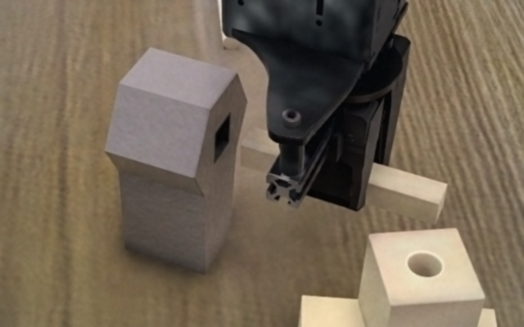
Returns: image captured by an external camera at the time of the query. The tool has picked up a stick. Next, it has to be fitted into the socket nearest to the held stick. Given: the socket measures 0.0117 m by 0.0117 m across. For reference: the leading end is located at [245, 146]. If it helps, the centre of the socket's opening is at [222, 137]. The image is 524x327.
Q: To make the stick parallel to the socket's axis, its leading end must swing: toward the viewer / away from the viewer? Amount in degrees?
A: toward, 1.4°
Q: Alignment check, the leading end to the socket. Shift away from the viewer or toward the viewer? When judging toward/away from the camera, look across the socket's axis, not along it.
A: toward
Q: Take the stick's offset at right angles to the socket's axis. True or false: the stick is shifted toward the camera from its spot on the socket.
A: False
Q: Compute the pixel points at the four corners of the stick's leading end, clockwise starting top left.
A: [251, 126], [251, 147], [239, 166], [239, 144]
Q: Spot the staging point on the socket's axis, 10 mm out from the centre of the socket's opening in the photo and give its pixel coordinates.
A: [249, 145]
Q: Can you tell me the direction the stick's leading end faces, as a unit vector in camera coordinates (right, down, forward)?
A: [-0.92, -0.28, 0.27]
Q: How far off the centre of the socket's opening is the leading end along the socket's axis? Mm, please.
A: 8.0 mm
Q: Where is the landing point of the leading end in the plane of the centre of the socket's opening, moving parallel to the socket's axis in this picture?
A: [224, 139]
